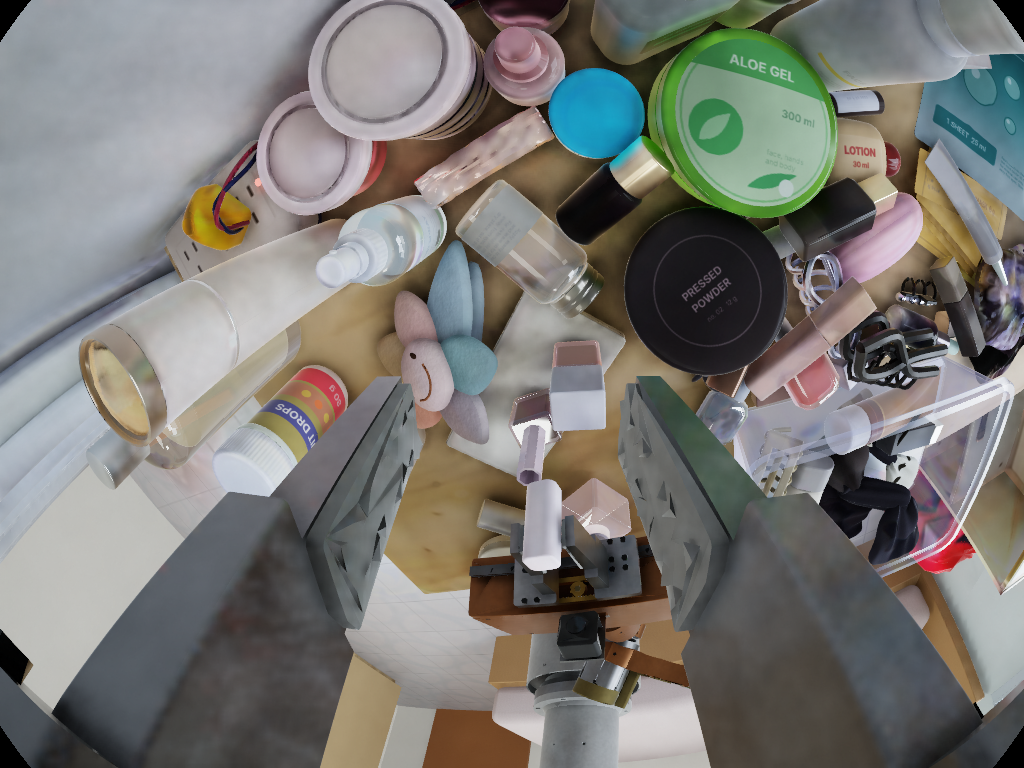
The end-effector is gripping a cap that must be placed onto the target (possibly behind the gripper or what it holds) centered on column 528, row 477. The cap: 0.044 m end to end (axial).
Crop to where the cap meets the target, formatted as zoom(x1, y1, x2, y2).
zoom(470, 430, 620, 580)
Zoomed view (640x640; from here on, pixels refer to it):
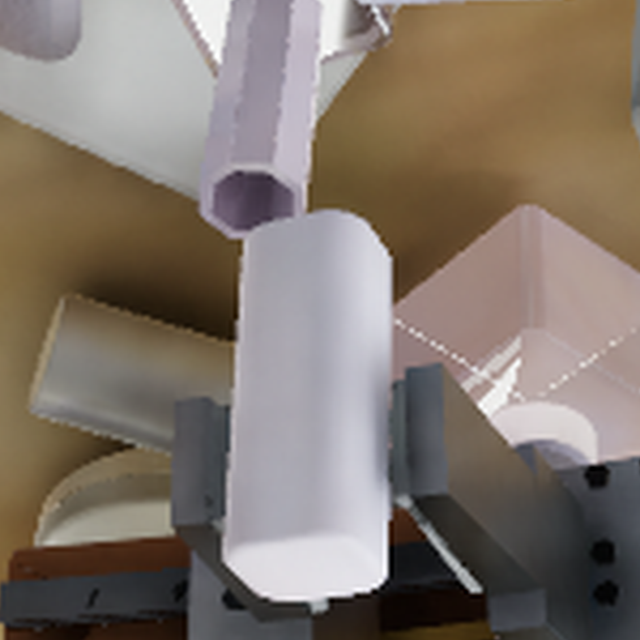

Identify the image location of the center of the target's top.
(251, 202)

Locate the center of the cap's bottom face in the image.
(317, 251)

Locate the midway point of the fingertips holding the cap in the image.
(308, 449)

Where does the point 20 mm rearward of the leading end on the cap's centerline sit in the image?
(312, 391)

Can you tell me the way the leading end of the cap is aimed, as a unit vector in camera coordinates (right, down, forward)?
[0.07, -0.66, 0.75]

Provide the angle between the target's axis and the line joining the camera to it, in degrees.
43.0

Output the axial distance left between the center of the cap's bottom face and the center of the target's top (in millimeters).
9.1

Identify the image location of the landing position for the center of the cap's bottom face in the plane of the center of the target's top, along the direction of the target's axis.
(322, 201)

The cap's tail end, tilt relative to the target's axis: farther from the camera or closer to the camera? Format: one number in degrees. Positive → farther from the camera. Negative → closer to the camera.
10.8

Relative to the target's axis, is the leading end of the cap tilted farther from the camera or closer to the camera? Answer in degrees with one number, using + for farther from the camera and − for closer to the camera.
-10.8

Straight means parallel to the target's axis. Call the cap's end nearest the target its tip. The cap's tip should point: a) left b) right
b

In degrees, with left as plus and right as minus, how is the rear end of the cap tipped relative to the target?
-3.4°

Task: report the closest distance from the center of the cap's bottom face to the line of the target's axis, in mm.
9.0
